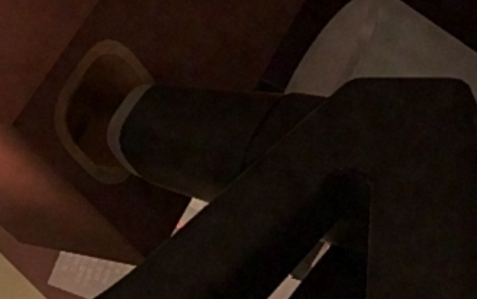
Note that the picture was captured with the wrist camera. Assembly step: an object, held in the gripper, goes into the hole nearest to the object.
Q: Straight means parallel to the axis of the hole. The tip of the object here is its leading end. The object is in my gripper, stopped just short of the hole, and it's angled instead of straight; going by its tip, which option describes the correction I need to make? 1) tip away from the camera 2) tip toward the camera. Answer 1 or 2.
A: 2
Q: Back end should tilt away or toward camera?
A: away
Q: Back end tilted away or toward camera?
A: toward
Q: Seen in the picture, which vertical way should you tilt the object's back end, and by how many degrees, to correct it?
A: Up, 5°
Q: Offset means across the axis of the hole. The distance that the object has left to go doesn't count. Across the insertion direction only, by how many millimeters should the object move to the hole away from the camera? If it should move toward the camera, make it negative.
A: -2.5 mm
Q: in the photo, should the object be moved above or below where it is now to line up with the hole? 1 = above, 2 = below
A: 1
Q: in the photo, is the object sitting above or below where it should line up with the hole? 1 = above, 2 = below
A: 2
